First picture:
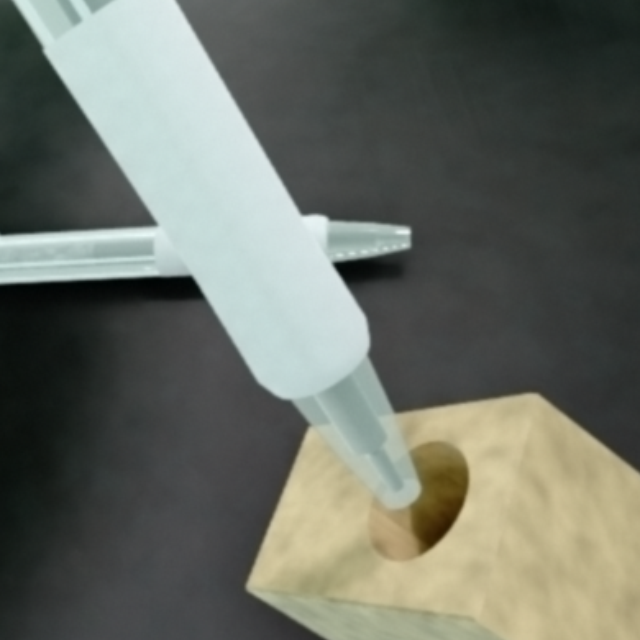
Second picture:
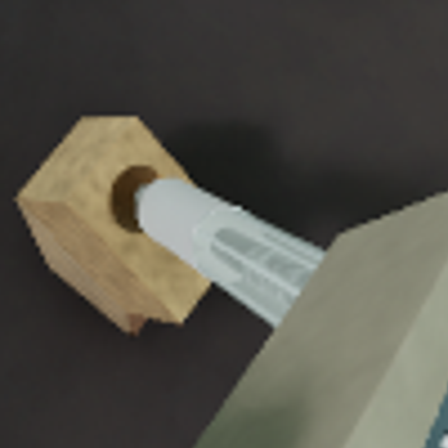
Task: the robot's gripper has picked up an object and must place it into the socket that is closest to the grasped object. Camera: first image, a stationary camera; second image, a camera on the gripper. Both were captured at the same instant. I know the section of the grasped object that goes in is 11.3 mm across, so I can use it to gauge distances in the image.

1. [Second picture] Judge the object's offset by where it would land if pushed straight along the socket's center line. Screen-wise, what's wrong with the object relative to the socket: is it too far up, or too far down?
It's too far up on the screen.

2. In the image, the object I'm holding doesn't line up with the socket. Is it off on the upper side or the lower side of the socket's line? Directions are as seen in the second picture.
upper

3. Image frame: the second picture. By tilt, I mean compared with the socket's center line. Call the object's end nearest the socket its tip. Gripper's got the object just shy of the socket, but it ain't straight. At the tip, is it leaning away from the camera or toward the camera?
Away

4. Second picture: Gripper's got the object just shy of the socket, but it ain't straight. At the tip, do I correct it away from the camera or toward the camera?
Toward

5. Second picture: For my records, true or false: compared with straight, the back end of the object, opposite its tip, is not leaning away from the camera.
True

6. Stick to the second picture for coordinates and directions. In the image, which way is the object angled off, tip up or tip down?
Tip up

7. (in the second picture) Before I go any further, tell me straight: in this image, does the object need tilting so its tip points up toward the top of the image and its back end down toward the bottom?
No

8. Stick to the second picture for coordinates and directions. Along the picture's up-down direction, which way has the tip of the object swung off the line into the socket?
Upward
